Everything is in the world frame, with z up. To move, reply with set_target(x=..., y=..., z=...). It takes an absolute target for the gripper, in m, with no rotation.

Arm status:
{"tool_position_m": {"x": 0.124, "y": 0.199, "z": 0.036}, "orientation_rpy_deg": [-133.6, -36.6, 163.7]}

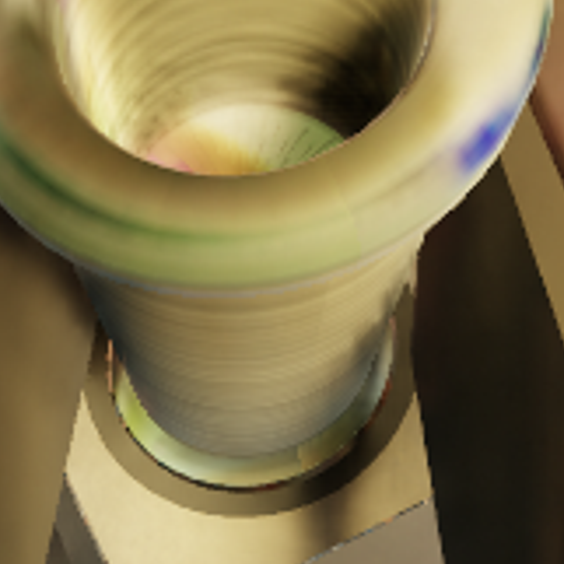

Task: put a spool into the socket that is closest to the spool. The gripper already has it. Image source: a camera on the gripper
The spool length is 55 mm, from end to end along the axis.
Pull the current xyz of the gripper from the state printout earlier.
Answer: {"x": 0.124, "y": 0.199, "z": 0.036}
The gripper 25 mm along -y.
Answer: set_target(x=0.124, y=0.174, z=0.036)
